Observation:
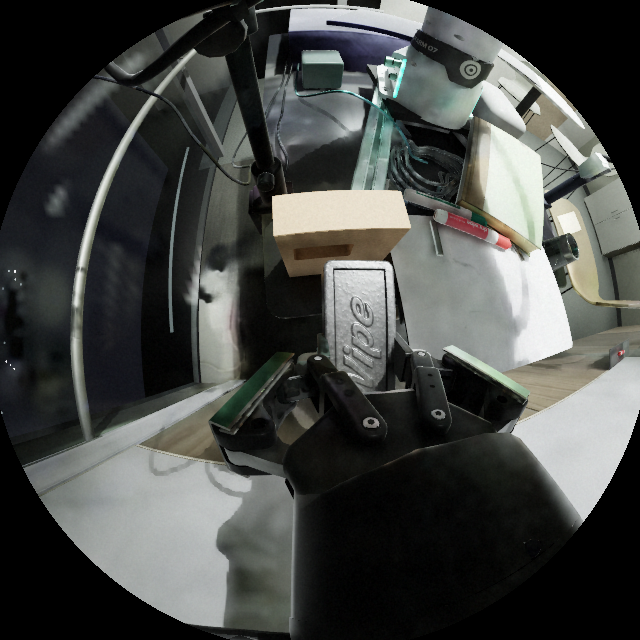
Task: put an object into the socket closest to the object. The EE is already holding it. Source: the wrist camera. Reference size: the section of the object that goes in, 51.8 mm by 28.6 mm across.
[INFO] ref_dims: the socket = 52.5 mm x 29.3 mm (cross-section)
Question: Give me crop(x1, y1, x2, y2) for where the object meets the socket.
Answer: crop(240, 120, 540, 420)
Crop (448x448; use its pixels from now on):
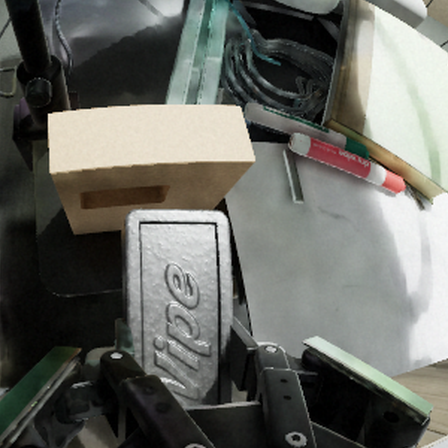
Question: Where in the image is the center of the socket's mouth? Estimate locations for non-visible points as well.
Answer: [123, 197]
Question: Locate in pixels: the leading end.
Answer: [172, 214]
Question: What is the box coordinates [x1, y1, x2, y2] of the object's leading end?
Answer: [126, 206, 223, 222]
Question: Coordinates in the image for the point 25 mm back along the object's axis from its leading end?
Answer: [174, 262]
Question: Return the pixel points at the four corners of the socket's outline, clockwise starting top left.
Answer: [77, 192], [171, 184], [163, 202], [81, 209]
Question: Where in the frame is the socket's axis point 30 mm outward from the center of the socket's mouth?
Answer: [129, 246]
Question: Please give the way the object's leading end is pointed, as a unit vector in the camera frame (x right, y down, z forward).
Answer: [-0.02, -1.00, 0.04]
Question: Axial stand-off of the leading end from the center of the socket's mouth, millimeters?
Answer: 21.3 mm
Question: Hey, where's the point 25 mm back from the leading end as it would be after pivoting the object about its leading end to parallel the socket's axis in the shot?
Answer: [179, 262]
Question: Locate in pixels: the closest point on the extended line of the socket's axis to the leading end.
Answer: [127, 231]
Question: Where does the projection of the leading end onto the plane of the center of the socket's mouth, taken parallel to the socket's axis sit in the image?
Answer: [166, 176]
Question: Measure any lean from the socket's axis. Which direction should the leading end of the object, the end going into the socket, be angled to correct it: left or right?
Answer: left
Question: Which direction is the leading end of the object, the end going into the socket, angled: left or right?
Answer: right
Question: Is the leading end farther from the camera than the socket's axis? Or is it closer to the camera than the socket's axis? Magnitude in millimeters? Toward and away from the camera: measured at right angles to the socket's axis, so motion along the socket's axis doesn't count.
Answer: Hard to tell from this view: somewhere between 31.0 mm closer and 21.0 mm closer. I'd look again from closer, or from another side.
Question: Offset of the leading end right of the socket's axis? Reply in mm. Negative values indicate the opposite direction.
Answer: 25.0
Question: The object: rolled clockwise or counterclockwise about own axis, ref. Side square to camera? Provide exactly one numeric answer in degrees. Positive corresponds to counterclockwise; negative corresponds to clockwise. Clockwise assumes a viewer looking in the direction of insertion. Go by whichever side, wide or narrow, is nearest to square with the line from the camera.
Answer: -10
